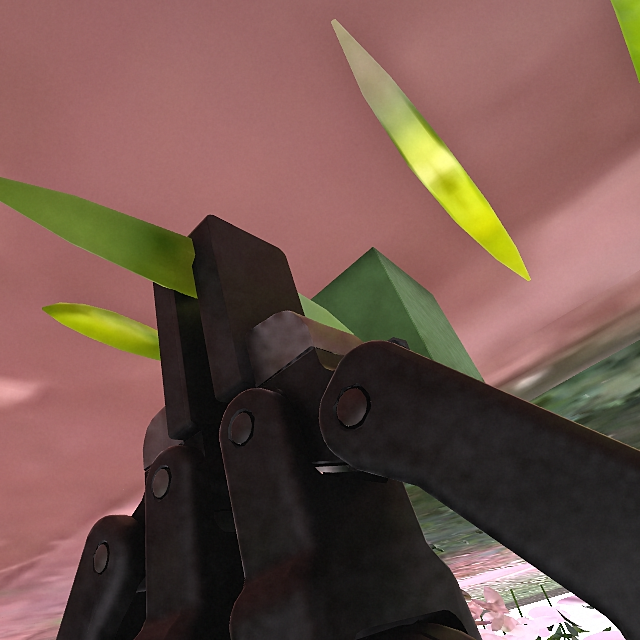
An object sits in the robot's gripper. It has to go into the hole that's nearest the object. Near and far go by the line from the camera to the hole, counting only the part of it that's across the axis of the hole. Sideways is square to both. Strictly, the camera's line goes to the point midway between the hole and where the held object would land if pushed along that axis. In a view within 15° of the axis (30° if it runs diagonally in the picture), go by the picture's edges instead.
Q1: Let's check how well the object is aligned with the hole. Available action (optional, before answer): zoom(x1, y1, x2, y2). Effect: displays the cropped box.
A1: zoom(250, 260, 440, 450)
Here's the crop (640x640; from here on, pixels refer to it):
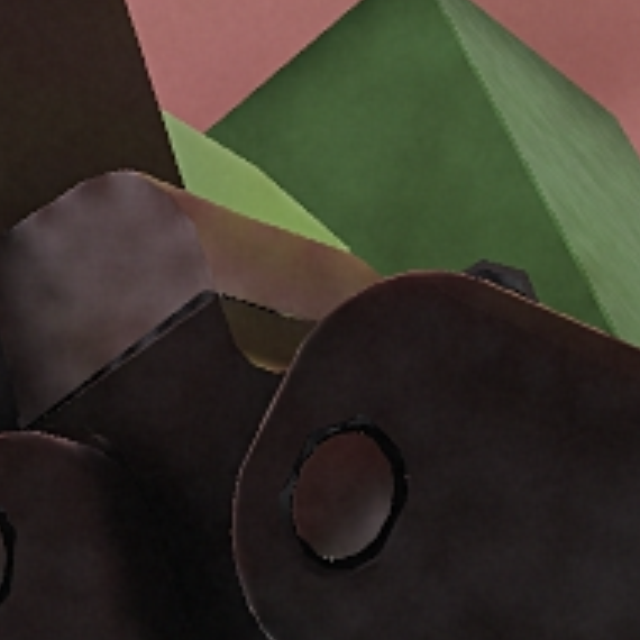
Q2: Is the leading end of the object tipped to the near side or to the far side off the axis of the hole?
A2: far side
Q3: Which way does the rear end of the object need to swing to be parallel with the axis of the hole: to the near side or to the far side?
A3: far side
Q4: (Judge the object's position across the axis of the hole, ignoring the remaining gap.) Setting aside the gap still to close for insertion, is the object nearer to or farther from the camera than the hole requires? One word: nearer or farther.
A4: farther
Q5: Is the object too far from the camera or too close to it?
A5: Too far from the camera, by 2 mm.
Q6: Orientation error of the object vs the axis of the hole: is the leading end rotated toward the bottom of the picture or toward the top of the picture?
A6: up
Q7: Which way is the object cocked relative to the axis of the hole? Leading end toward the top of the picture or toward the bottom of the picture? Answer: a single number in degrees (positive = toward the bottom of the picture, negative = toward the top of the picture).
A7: -4
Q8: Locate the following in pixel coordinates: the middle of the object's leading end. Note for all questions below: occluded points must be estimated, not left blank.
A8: (347, 254)
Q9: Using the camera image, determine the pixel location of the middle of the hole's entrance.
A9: (478, 327)
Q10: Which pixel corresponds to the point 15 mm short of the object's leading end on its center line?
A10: (238, 210)
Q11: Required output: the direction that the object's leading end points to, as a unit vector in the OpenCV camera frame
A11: [0.62, 0.26, 0.74]
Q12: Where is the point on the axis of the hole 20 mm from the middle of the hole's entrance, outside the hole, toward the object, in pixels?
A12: (349, 256)
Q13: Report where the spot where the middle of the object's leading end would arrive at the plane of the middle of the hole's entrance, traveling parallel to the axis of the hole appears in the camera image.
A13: (465, 320)
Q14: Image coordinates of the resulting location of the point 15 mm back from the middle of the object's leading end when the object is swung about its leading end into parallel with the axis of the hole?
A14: (234, 192)
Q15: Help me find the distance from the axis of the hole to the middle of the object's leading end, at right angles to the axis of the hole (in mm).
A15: 2
